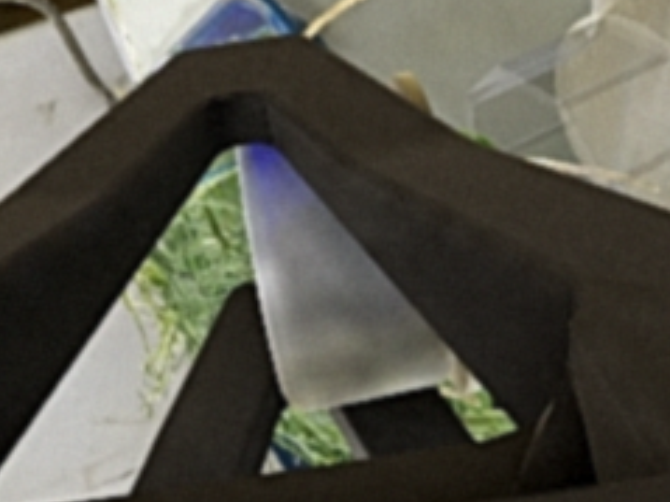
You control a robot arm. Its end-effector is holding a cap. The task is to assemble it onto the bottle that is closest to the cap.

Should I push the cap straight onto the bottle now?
Not yet. Swing the cap's back end 14.6° down in the image and 14.4° closer to the camera, pivoting on its leading end. Then push it straight on.

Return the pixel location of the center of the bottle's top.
[534, 177]

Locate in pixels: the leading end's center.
[437, 228]

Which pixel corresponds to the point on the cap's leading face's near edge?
[459, 204]

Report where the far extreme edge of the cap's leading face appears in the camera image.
[422, 245]

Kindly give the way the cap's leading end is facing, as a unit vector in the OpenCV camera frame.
[0.98, -0.19, 0.06]

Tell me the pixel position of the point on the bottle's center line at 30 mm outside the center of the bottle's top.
[287, 300]

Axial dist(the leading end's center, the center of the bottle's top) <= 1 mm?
No

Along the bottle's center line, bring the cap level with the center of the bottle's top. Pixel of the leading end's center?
[535, 179]
